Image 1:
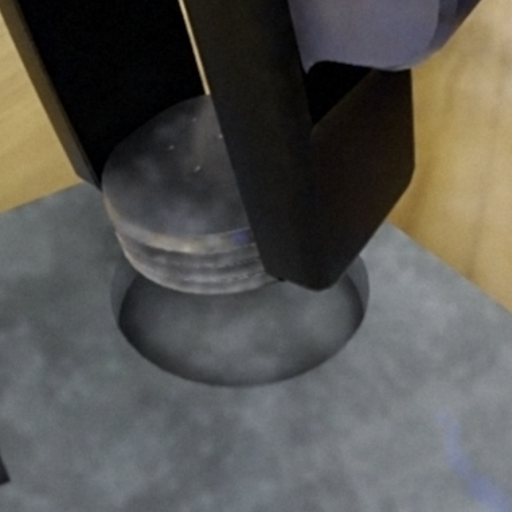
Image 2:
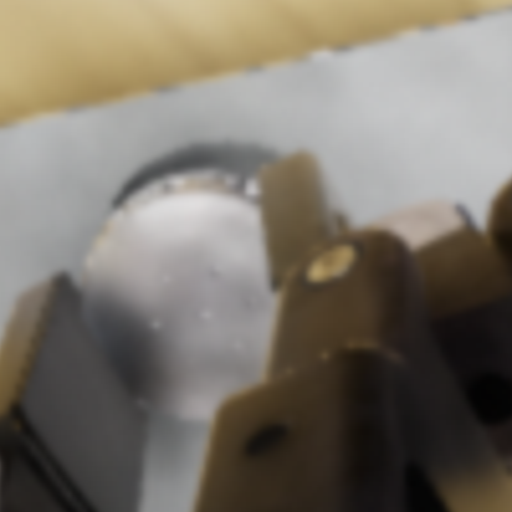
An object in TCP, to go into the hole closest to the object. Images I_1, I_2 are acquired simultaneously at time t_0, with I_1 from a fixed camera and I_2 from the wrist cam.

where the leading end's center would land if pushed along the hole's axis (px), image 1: [236, 269]
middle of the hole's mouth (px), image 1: [239, 279]

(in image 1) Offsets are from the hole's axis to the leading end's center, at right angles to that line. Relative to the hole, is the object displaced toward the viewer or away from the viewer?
Away from the viewer

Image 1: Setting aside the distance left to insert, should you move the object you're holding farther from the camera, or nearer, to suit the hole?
Nearer
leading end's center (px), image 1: [233, 204]
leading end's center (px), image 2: [207, 286]
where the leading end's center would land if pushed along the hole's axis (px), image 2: [210, 269]
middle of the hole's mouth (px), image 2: [224, 271]
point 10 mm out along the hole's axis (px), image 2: [222, 285]
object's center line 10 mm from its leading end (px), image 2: [203, 314]

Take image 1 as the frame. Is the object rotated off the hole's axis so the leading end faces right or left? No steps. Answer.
right
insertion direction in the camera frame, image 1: [-0.01, 0.84, 0.55]
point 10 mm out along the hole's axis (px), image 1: [236, 224]
